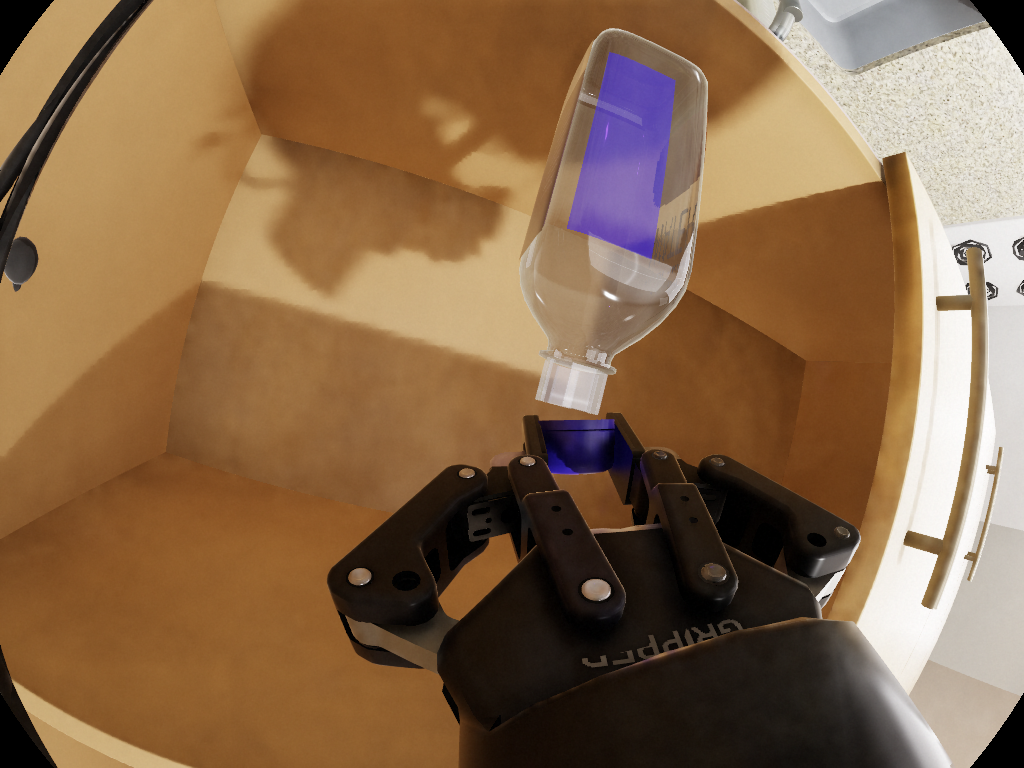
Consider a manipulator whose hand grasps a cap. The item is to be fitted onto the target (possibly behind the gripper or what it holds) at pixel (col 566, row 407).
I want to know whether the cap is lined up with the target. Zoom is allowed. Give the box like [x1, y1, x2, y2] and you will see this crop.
[510, 350, 640, 480]
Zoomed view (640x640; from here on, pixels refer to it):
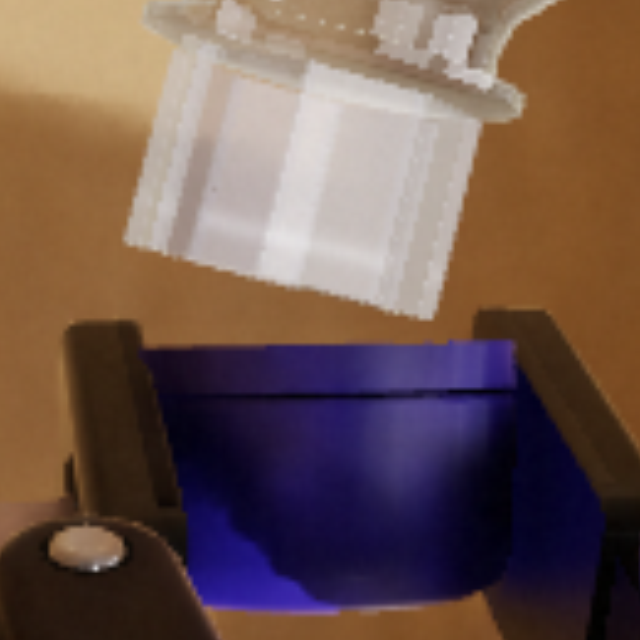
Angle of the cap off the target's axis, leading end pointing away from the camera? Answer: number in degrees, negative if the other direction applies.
1
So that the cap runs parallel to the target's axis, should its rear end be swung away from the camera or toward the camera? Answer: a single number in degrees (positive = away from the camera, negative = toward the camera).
1
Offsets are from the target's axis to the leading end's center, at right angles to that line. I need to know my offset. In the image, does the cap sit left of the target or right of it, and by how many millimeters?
Right of it, 5 mm
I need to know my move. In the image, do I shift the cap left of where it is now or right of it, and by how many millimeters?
Left of it, 5 mm
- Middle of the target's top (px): (276, 281)
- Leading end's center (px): (322, 345)
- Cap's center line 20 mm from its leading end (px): (323, 594)
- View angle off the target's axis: 89°
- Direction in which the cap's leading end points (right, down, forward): [-0.01, -1.00, 0.09]
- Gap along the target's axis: 4 mm
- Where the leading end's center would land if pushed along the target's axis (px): (335, 296)
